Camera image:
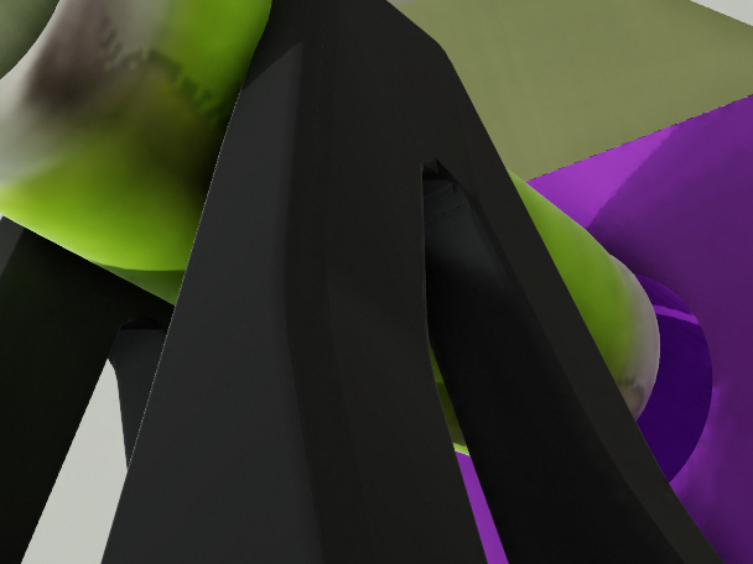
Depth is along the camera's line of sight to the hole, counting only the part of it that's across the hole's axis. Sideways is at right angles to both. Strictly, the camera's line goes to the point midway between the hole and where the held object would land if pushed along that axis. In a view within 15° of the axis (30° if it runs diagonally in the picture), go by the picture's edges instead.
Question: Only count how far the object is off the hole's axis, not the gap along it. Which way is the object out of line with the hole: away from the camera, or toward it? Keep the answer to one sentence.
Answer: It is out of line away from the camera.
